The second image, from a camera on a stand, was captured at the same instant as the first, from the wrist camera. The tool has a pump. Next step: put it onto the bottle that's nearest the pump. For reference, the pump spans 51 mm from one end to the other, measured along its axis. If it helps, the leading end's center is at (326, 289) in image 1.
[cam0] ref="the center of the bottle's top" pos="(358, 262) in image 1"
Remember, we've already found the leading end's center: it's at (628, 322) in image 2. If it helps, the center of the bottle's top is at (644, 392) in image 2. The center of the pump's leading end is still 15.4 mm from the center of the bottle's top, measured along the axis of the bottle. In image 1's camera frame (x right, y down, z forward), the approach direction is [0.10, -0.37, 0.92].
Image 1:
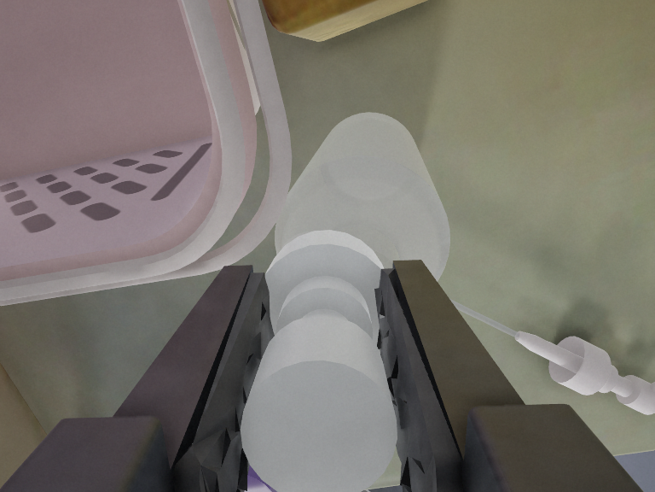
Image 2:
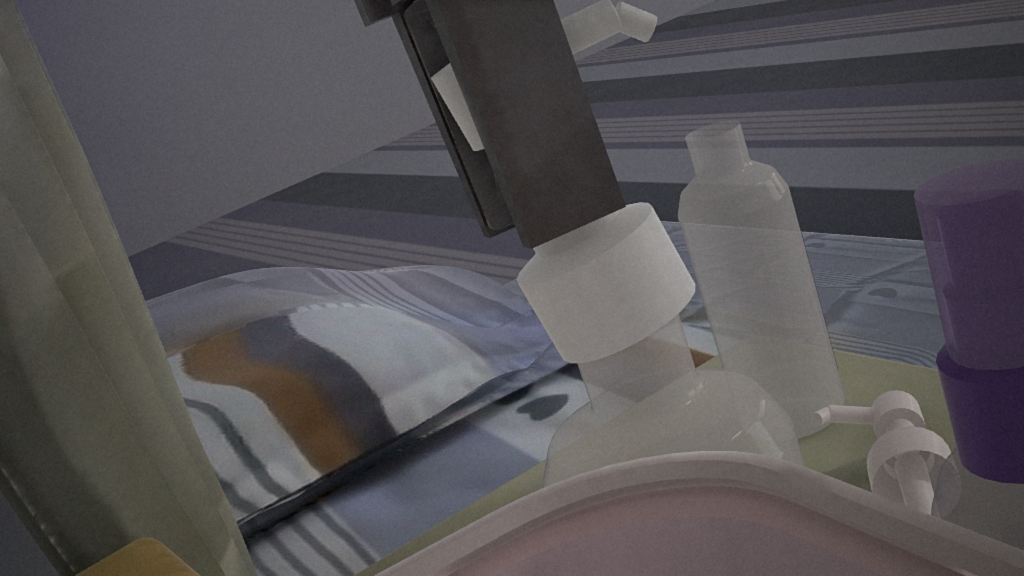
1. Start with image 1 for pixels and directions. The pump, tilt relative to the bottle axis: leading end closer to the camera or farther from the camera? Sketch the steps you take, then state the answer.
If it were straight, the pump would be seen about 28° from end-on
It's seen about 18° from end-on
Its rear end leans 28 - 18 = 10° closer to the camera, so its leading end points farther from the camera
Answer: Farther
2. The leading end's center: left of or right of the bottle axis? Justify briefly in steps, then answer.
Leading end at (326, 289), bottle at (358, 262)
Gap along the axis ≈ 15.4 mm
Pushed straight on, it lands at (333, 259)
Its miss has a component of 25.6 px left
Scale that way ≈ 4.25 px/mm
Offset = 25.6 / 4.25 = 6.0 mm
Answer: Left
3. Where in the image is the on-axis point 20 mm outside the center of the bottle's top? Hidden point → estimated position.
(354, 303)
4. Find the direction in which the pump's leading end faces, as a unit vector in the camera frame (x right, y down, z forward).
[0.02, -0.23, 0.97]
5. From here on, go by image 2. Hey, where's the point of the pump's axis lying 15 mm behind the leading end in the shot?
(587, 244)
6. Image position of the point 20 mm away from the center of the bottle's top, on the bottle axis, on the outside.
(611, 287)
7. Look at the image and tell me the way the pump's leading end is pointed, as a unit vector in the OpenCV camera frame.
[0.47, 0.85, 0.24]
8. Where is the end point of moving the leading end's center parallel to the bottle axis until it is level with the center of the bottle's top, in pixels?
(654, 404)
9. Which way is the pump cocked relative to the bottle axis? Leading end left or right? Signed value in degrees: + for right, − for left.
9
